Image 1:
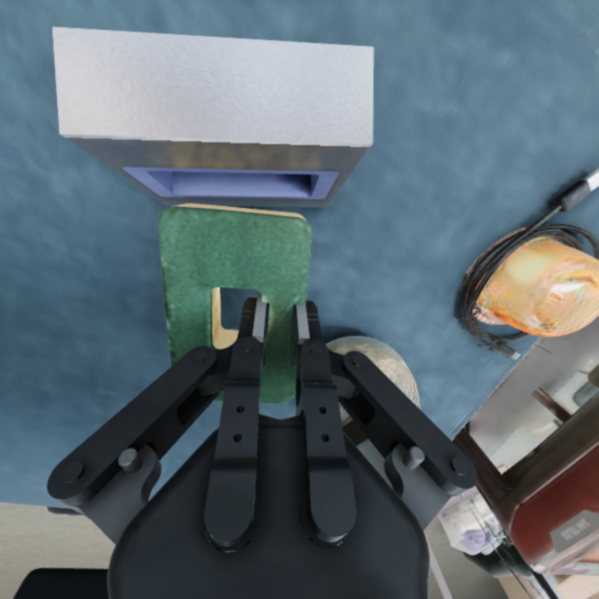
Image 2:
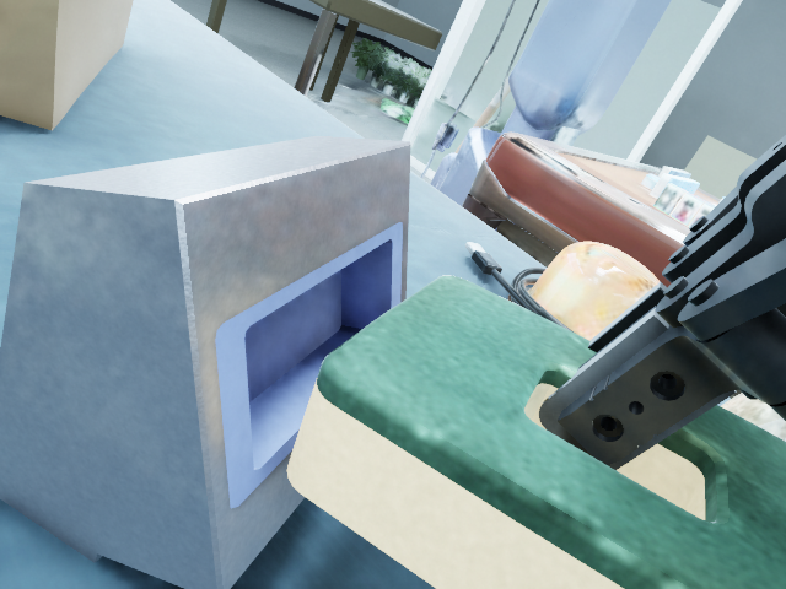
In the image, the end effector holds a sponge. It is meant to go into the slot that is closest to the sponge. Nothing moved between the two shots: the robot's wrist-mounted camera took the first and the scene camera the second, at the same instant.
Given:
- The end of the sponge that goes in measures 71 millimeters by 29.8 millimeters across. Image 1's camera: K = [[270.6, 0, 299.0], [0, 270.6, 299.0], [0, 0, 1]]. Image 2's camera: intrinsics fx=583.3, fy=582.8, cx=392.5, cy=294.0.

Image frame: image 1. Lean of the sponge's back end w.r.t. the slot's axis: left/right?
Left
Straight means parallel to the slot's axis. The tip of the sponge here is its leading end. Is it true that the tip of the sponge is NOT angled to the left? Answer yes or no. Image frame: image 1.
yes
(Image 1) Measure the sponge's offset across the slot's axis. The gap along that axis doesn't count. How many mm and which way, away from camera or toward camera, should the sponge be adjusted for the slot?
3.4 mm toward the camera.
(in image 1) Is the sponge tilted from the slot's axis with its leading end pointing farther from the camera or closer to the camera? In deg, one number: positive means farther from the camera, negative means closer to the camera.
-18
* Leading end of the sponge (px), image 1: [241, 209]
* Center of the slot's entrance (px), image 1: [239, 185]
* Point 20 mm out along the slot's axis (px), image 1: [240, 227]
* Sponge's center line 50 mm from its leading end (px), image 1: [239, 301]
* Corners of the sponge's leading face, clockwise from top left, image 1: [161, 204], [183, 202], [302, 213], [308, 218]
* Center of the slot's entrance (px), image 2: [336, 334]
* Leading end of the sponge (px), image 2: [374, 354]
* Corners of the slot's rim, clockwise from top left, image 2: [243, 329], [392, 237], [390, 337], [254, 474]
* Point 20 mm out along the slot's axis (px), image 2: [411, 348]
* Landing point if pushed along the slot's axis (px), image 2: [336, 347]
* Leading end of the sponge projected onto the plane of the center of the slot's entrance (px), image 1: [240, 188]
